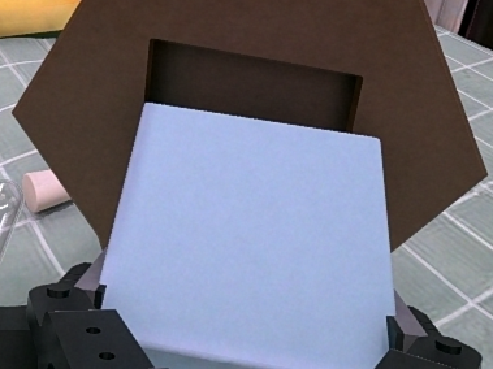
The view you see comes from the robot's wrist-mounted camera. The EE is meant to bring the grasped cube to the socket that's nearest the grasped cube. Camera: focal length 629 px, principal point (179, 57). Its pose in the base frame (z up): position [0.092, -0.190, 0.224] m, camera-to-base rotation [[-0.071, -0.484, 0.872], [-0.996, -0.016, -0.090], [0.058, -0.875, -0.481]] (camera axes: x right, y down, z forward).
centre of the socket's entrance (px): (239, 143)
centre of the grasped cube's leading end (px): (247, 187)
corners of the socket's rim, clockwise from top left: (138, 38), (366, 64), (328, 238), (135, 210)
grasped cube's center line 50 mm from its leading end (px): (233, 343)
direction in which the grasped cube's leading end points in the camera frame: [0.16, -0.68, 0.72]
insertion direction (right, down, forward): [0.15, -0.47, 0.87]
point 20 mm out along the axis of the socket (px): (235, 181)
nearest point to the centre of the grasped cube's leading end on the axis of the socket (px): (235, 174)
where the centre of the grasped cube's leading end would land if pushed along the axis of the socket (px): (250, 155)
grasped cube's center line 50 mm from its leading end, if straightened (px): (236, 315)
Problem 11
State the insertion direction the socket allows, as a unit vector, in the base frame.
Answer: [0.97, -0.22, 0.00]
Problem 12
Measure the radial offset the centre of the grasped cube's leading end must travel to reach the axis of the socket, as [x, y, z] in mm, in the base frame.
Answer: [1.0, 4.3, 4.3]
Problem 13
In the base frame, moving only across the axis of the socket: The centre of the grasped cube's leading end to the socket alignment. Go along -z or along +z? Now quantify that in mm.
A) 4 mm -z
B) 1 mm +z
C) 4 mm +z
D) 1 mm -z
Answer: C
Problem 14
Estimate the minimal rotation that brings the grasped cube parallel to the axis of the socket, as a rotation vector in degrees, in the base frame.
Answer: [3, 15, 0]
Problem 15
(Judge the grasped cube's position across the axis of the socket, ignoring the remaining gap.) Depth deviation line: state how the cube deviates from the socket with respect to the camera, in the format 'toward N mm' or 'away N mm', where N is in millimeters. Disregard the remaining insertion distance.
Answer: away 4 mm
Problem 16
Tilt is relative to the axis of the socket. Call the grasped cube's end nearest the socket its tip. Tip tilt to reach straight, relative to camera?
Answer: 15° away from the camera.
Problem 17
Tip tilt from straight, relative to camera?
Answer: 15° toward the camera.
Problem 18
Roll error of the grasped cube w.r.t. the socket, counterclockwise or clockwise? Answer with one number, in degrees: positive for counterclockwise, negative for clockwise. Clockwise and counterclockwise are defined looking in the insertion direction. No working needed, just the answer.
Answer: 1
